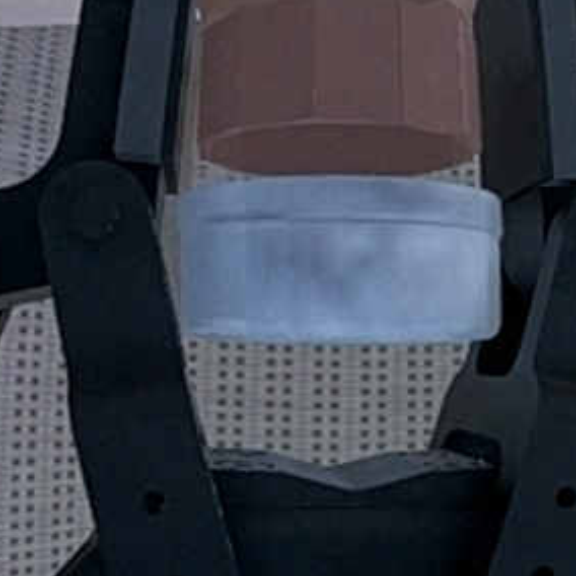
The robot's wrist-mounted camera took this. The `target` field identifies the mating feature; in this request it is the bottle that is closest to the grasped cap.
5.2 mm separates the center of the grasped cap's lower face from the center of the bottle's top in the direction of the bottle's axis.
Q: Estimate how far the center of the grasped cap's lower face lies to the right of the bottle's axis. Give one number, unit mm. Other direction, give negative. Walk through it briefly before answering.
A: Leading end at (339, 206), bottle at (337, 157)
Gap along the axis ≈ 5.2 mm
Pushed straight on, it lands at (339, 167)
Its miss has a component of 2.3 px to the right
Scale that way ≈ 7.96 px/mm
Offset = 2.3 / 7.96 = 0.3 mm
So: +0.3
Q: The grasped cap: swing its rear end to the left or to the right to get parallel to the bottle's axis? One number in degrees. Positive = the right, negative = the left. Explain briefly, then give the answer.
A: Leading end at (339, 206)
10 mm back along its center line: (338, 284)
If it were straight, that would be at (338, 284)
The difference has a component of 0.5 px to the right
At about 8.02 px/mm, that's 0.5 / 8.02 = 0.1 mm
Its rear end leans asin(0.1 / 10) = 1° that way, so its leading end points to the left
So: -1
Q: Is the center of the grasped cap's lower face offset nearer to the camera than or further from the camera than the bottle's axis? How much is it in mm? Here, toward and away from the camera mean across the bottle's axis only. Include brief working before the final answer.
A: Leading end at (339, 206), bottle at (337, 157)
Gap along the axis ≈ 5.2 mm
Pushed straight on, it lands at (339, 167)
Its miss has a component of 9.7 px further from the camera
Scale that way ≈ 1.69 px/mm
Offset = 9.7 / 1.69 = 5.7 mm
So: 5.7 mm further
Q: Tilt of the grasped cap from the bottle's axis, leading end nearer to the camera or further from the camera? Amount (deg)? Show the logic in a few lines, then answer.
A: If it were straight, the grasped cap would be seen about 81° from end-on
It's seen about 80° from end-on
Its rear end leans 81 - 80 = 1° nearer to the camera, so its leading end points further from the camera
So: 1° further
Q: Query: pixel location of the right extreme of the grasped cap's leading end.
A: (497, 204)
